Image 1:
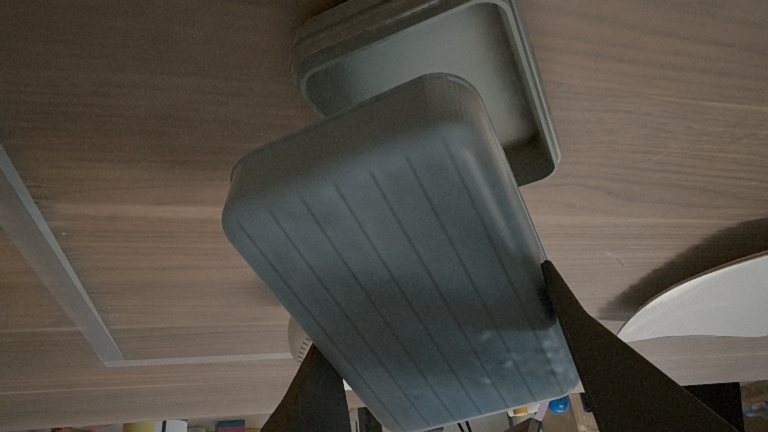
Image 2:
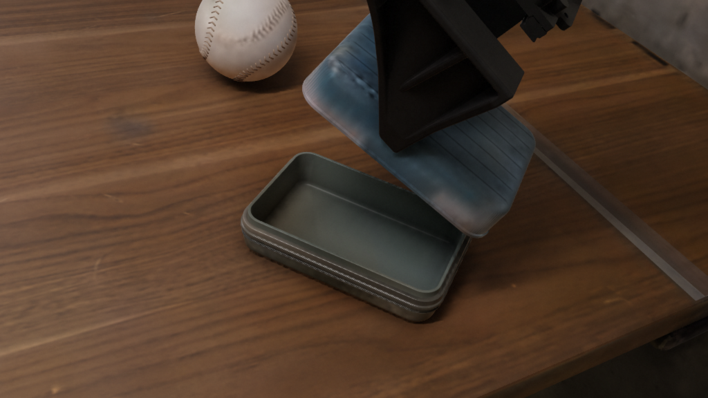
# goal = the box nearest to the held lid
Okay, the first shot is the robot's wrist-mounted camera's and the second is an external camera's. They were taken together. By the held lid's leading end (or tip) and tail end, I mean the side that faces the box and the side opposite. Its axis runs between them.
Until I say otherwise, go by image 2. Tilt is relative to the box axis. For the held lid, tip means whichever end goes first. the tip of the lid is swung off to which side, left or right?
left

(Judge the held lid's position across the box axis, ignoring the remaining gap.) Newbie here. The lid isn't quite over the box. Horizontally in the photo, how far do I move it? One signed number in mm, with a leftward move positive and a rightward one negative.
+18 mm

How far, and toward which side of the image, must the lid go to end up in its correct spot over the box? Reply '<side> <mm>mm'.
left 18mm

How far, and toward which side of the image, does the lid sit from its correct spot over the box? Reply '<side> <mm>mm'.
right 18mm

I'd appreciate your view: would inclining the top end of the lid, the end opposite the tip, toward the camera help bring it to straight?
No

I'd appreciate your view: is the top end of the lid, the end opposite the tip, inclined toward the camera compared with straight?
Yes

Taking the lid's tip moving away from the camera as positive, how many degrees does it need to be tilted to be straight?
-8°

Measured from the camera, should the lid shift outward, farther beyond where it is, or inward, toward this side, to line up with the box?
Inward

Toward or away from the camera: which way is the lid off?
Away from the camera
